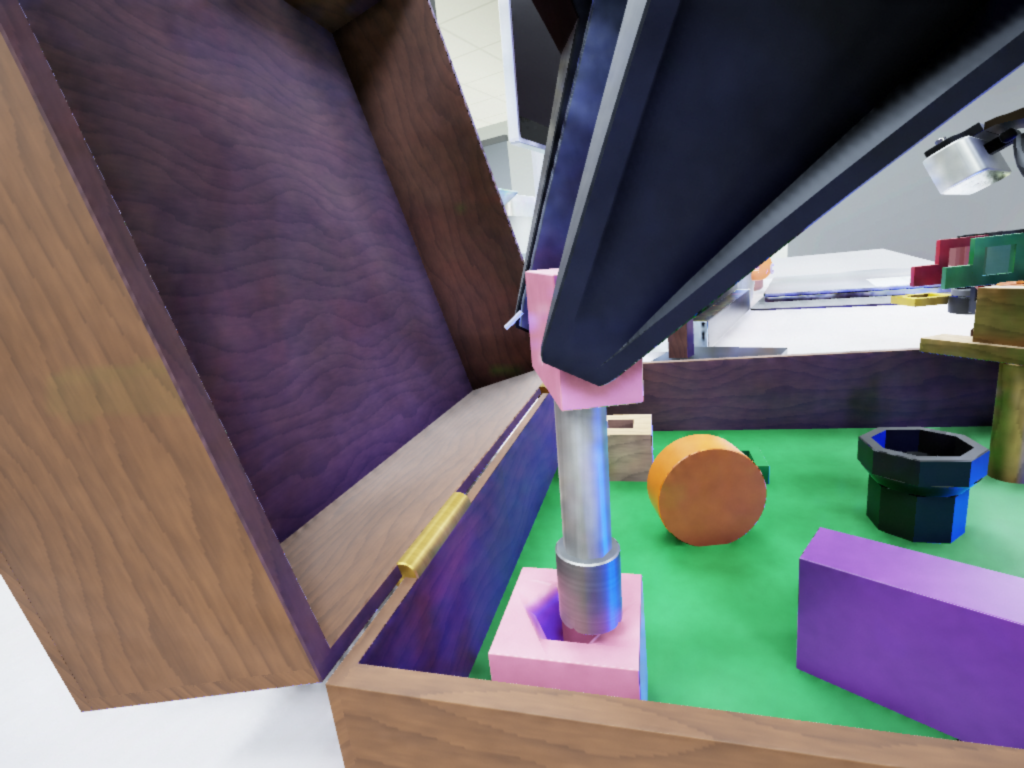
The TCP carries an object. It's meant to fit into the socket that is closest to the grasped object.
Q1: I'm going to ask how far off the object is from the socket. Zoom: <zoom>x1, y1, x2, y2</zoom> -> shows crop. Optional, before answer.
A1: <zoom>410, 448, 730, 768</zoom>
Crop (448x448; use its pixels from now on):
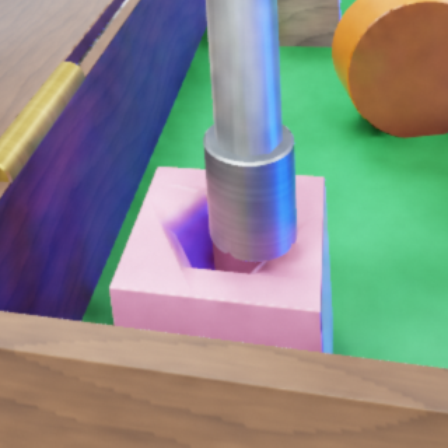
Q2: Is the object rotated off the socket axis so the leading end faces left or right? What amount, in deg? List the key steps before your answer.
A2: Leading end at [253, 232]
30 mm back along its center line: [241, 19]
If it were straight, that would be at [235, 19]
The difference has a component of 6.1 px right
At about 8.3 px/mm, that's 6.1 / 8.3 = 0.7 mm
Its upper end leans asin(0.7 / 30) = 1° that way, so its leading end points left
So: 1 deg left
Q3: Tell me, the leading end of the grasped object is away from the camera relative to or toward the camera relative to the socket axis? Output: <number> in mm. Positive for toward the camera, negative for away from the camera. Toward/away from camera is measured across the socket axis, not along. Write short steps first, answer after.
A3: Leading end at [253, 232], socket at [226, 226]
Gap along the axis ≈ 2.0 mm
Pushed straight in, it lands at [254, 244]
Its miss has a component of 19.4 px toward the camera
Scale that way ≈ 5.11 px/mm
Offset = 19.4 / 5.11 = 3.8 mm
So: 3.8
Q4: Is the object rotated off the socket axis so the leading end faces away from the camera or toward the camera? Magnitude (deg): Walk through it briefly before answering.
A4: If it were straight, the object would be seen about 52° from end-on
It's seen about 51° from end-on
Its upper end leans 52 - 51 = 1° toward the camera, so its leading end points away from the camera
So: 1 deg away
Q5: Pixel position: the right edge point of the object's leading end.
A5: [297, 231]
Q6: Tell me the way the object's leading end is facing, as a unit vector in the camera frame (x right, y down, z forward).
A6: [0.08, 0.97, 0.24]
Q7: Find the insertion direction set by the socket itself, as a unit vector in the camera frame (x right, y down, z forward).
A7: [0.11, 0.97, 0.23]
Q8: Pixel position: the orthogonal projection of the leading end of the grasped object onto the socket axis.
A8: [225, 214]
